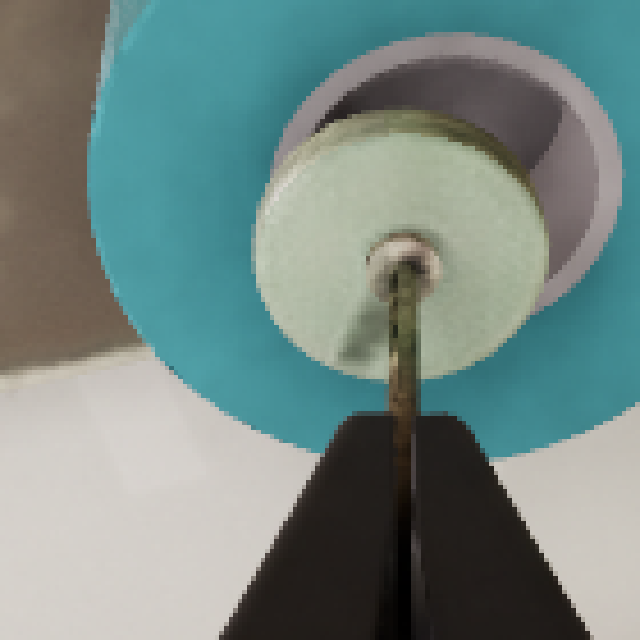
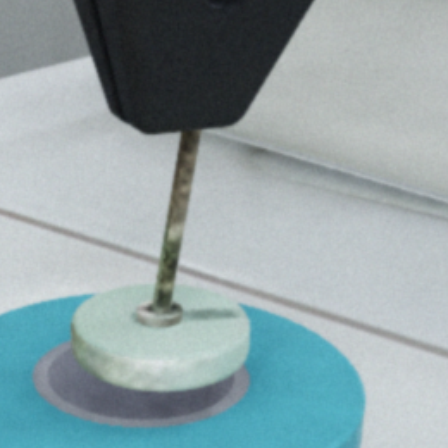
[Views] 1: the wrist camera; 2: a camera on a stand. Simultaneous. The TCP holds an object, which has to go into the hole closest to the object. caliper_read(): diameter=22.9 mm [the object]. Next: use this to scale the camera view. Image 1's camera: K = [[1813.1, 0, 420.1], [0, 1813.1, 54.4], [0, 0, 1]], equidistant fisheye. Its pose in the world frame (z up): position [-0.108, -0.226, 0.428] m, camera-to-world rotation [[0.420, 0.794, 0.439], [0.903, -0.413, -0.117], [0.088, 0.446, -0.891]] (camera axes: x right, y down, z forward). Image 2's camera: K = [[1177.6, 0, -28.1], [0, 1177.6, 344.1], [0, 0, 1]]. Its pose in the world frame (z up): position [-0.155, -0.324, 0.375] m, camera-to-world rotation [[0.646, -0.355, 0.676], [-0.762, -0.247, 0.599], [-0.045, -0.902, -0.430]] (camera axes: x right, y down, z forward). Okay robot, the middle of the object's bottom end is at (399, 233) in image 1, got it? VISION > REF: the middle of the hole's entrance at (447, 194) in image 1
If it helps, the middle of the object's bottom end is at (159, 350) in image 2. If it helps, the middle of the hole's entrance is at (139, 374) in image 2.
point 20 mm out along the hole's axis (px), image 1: (474, 335)
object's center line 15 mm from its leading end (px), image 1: (410, 339)
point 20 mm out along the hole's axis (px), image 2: (142, 236)
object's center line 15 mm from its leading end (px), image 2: (161, 244)
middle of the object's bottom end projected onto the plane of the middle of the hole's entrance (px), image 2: (158, 387)
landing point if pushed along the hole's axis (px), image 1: (394, 197)
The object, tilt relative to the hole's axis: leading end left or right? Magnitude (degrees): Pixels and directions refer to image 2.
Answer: 0°
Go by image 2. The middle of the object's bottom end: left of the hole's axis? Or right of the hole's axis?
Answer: right
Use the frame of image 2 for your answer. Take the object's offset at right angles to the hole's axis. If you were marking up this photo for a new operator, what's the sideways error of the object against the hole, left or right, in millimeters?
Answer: Right, 2 mm
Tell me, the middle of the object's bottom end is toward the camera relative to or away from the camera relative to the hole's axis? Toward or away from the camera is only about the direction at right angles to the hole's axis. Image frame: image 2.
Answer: toward
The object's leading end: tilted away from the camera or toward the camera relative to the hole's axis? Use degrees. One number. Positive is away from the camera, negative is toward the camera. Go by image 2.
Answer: 2
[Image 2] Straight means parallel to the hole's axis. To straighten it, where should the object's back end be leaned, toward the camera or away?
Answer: It should be leaned away from the camera.
